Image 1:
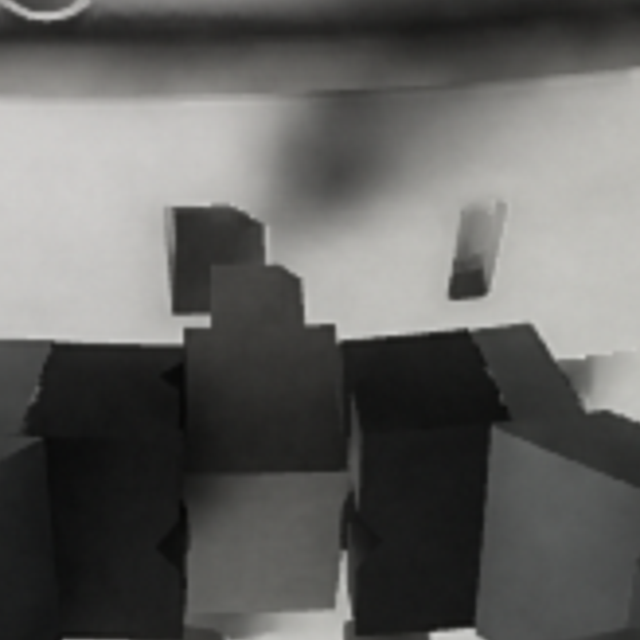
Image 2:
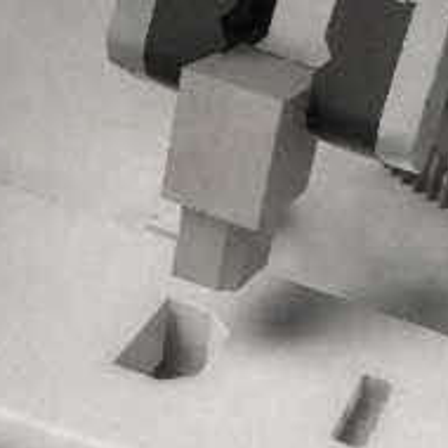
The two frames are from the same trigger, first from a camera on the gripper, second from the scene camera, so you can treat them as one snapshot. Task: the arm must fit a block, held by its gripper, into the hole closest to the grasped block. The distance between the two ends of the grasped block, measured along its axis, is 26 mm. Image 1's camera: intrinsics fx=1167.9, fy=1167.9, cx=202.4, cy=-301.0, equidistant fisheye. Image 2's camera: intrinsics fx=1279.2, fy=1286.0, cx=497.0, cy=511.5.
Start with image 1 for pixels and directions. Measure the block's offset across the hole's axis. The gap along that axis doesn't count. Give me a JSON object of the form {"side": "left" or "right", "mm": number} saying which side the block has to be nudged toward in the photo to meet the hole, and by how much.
{"side": "left", "mm": 4}

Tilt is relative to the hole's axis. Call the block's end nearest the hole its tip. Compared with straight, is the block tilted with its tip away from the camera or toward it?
It's tilted with its tip away from the camera.

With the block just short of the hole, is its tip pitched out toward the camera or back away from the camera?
Back away from the camera

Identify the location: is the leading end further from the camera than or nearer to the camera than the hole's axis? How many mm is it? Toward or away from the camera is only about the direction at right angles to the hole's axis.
4 mm nearer

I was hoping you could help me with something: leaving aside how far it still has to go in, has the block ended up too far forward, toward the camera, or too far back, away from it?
forward

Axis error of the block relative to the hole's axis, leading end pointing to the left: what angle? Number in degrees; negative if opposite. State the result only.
0
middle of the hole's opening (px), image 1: (217, 264)
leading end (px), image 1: (255, 326)
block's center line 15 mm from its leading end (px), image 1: (259, 447)
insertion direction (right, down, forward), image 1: [0.00, -0.41, 0.91]
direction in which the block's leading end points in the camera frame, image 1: [0.01, -0.26, 0.97]
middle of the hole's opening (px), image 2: (176, 340)
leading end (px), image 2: (223, 266)
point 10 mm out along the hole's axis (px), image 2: (185, 277)
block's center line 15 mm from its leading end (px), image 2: (245, 156)
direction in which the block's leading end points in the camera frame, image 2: [-0.28, 0.83, 0.48]
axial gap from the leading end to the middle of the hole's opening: 11 mm
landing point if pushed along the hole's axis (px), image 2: (212, 335)
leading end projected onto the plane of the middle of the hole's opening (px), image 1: (252, 239)

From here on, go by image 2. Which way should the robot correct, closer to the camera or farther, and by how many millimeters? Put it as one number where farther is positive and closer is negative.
-3 mm

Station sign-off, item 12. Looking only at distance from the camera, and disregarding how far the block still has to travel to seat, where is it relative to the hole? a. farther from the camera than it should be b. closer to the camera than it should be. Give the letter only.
a

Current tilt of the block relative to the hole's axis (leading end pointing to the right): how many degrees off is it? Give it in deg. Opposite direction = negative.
-2

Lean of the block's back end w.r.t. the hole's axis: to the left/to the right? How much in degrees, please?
2° right
